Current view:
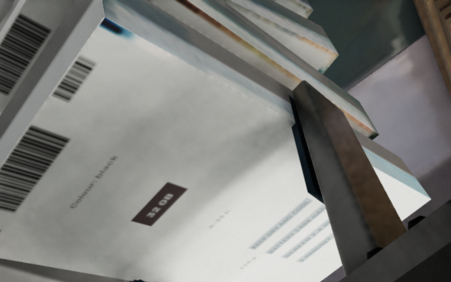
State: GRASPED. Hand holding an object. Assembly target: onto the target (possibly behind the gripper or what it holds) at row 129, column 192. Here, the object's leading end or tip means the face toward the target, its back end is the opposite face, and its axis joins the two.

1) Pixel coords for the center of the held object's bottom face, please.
[213, 169]
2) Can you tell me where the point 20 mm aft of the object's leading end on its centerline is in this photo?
[227, 210]
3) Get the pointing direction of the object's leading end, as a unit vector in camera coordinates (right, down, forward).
[-0.27, -0.68, 0.68]
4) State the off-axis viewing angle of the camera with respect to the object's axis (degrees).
50°
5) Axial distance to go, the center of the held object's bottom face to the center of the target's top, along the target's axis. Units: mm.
20 mm
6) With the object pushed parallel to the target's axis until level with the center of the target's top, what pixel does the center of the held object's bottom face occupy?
[205, 134]
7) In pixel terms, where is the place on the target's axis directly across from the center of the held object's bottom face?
[199, 165]
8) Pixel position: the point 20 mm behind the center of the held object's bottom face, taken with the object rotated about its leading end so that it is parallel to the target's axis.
[223, 210]
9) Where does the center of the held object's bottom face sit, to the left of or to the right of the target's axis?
right
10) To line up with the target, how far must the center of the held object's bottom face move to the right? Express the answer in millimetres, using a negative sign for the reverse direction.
-5
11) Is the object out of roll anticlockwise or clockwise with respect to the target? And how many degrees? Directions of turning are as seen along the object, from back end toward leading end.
0°
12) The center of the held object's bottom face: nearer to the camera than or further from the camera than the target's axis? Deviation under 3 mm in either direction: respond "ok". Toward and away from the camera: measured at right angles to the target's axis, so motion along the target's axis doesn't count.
further
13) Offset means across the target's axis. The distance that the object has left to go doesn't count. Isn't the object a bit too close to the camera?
No
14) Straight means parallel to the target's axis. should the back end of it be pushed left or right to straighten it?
left
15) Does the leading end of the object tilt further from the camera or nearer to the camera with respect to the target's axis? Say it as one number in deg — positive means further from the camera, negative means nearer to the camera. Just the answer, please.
-1
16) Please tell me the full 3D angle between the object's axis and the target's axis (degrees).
5°
